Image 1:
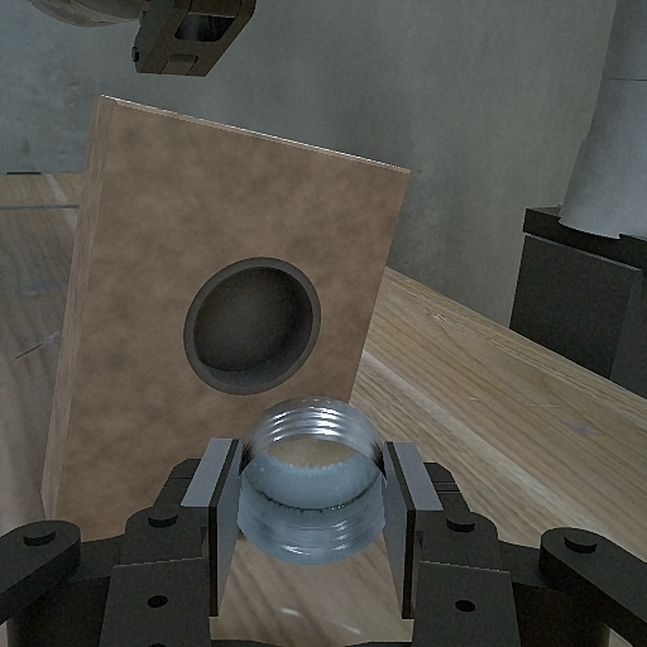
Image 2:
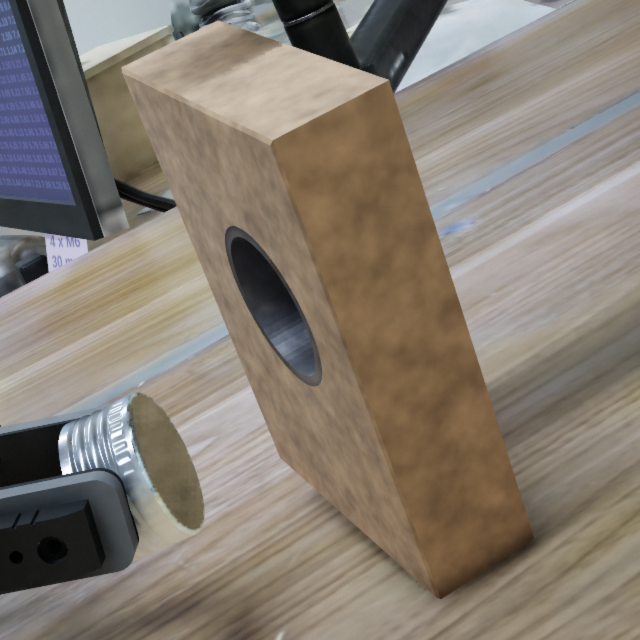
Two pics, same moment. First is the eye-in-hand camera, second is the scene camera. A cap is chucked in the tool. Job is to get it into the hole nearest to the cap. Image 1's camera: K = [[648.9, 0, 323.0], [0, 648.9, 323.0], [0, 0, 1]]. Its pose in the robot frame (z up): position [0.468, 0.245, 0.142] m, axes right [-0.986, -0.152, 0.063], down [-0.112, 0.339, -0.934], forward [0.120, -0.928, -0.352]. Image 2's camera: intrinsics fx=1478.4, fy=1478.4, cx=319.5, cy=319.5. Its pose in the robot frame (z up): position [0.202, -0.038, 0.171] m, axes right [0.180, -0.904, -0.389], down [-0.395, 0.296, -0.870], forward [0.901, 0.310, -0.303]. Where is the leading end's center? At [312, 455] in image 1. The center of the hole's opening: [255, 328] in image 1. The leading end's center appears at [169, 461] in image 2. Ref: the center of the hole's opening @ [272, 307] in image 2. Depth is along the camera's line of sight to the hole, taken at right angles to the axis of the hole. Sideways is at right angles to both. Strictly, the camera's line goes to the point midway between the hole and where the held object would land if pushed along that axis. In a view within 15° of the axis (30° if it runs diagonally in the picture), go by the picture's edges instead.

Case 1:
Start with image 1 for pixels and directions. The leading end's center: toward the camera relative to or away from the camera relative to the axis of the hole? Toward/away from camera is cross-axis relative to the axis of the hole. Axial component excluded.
away

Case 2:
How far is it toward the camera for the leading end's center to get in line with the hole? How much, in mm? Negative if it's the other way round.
15.7

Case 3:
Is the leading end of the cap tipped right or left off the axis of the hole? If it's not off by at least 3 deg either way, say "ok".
right

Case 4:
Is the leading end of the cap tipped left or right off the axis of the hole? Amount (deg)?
right, 22 deg
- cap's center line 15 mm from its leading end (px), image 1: [311, 494]
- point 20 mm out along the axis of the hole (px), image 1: [284, 355]
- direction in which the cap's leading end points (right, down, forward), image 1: [-0.01, -0.41, 0.91]
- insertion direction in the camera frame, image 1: [-0.46, -0.34, 0.82]
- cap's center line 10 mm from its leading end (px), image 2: [131, 478]
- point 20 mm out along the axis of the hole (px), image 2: [198, 348]
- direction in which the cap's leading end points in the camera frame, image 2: [0.90, -0.41, -0.17]
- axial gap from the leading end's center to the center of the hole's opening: 37.5 mm
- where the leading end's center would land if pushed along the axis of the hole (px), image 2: [307, 381]
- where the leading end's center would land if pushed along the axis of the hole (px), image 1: [256, 391]

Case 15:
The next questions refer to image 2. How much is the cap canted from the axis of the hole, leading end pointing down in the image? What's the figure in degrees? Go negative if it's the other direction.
5

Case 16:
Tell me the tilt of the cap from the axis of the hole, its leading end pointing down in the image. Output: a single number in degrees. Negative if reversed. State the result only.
5
